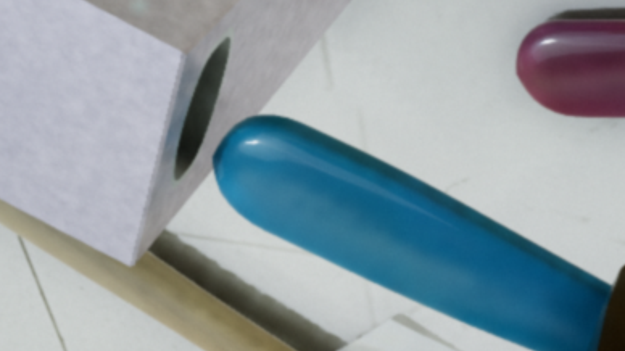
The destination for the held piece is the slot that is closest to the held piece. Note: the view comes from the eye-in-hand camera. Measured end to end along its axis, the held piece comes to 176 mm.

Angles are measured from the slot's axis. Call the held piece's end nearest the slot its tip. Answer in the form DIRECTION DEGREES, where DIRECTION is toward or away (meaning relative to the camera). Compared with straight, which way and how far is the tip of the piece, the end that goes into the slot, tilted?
away 3
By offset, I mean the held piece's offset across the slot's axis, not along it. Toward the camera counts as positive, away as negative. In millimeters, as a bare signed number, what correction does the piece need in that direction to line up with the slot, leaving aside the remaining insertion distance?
7
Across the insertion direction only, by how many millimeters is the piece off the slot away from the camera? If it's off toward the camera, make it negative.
+7 mm
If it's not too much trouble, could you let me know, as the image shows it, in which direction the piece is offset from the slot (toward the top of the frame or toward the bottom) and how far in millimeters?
Toward the bottom of the frame, 4 mm
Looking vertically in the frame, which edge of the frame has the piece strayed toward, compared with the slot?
The bottom edge
